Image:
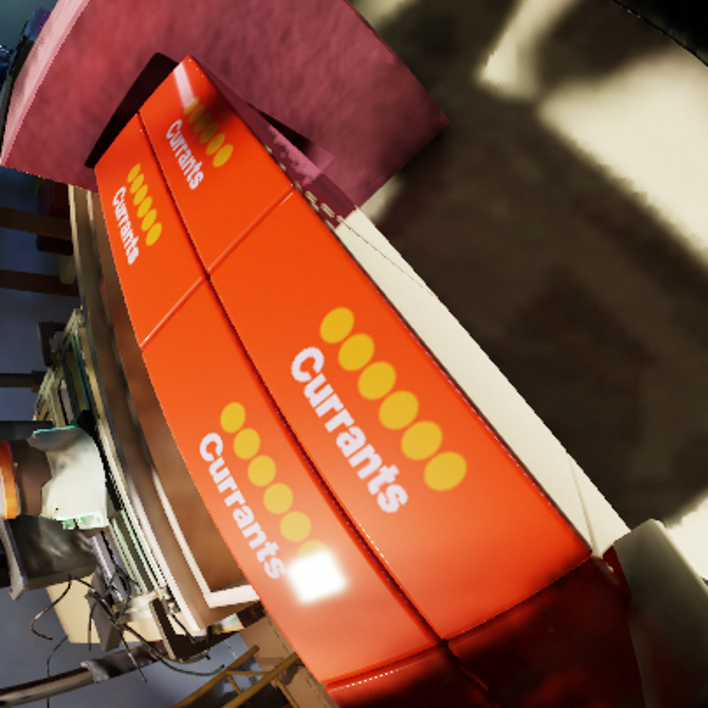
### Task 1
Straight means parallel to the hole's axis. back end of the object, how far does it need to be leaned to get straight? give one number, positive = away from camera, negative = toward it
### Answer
+4.1°

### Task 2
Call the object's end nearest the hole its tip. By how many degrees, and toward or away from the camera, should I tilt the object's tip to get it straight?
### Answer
4.1 degrees, toward the camera.

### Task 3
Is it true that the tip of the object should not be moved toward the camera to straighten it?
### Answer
No

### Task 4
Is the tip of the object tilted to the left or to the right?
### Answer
The tip is tilted to the left.

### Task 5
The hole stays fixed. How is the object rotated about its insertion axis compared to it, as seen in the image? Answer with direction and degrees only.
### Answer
clockwise 8.9 degrees
